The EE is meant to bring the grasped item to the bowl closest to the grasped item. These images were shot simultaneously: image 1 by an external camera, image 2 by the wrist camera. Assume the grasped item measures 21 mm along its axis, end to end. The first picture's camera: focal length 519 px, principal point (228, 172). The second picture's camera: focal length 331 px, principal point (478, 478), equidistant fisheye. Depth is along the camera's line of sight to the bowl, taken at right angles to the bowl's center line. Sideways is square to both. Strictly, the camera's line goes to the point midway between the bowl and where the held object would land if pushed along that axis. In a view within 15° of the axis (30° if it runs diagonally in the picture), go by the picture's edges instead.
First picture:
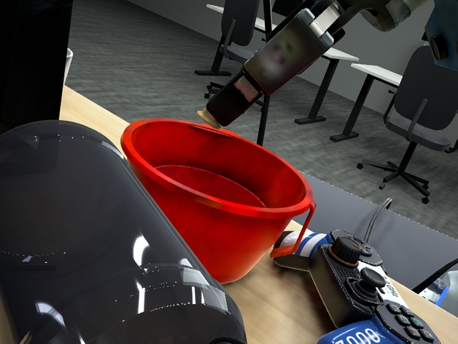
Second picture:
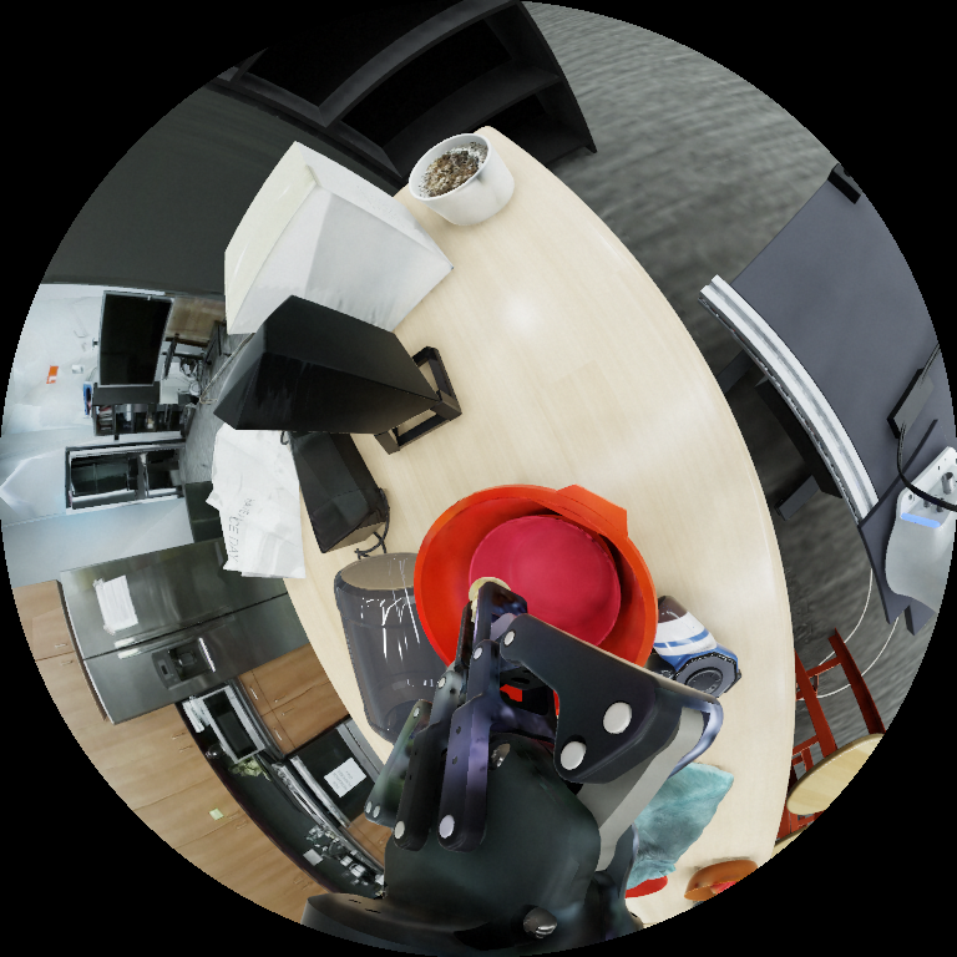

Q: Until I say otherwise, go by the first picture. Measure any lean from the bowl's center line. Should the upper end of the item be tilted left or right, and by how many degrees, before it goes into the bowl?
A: Left, 15 degrees
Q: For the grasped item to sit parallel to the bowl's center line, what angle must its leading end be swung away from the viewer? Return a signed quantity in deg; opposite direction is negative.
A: 4
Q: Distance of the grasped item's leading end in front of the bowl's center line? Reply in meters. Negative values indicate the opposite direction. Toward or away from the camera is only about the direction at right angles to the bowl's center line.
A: -0.0151
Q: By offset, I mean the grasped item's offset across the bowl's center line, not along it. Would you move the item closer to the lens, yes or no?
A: Yes
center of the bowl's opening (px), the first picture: (220, 159)
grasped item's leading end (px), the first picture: (208, 120)
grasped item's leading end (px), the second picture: (490, 595)
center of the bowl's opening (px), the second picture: (518, 619)
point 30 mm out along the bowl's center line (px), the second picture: (493, 647)
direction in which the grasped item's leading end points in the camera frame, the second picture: [0.24, -0.20, 0.95]
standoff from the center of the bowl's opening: 0.0205 m
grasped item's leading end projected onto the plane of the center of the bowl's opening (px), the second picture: (508, 580)
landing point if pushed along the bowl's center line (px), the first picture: (199, 145)
